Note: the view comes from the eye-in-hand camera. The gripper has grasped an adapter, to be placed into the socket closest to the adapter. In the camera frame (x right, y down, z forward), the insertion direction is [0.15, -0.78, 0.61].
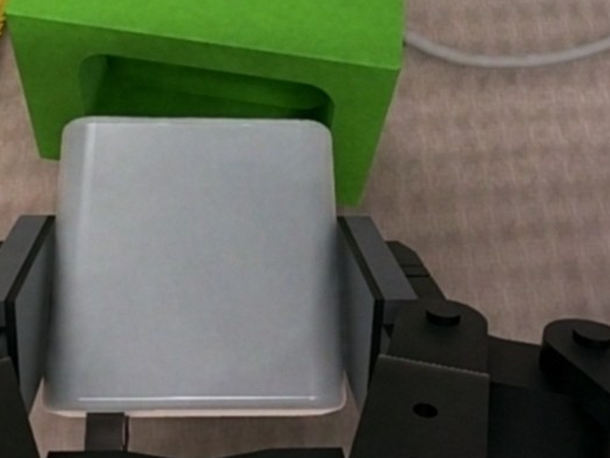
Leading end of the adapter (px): (198, 141)
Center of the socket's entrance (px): (204, 116)
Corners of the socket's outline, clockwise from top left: (74, 49), (339, 88), (320, 174), (88, 139)
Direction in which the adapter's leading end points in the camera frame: [-0.01, -0.93, 0.36]
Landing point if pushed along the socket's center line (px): (206, 105)
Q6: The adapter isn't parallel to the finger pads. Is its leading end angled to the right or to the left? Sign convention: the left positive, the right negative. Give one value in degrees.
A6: 0
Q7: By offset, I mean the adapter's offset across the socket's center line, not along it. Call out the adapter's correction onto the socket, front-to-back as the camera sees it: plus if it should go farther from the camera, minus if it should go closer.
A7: +3.4 mm
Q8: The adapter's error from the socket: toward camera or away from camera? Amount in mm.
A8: Toward camera, 3.4 mm.
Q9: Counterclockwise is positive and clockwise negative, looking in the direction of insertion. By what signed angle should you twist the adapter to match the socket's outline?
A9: +2°
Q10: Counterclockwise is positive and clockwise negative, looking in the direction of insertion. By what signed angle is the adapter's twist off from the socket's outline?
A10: -2°
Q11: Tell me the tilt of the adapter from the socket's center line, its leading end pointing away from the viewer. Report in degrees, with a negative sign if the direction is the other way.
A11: -15
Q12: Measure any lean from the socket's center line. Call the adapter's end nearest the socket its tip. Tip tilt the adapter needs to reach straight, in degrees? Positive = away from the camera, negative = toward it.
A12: +15°
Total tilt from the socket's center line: 19 deg
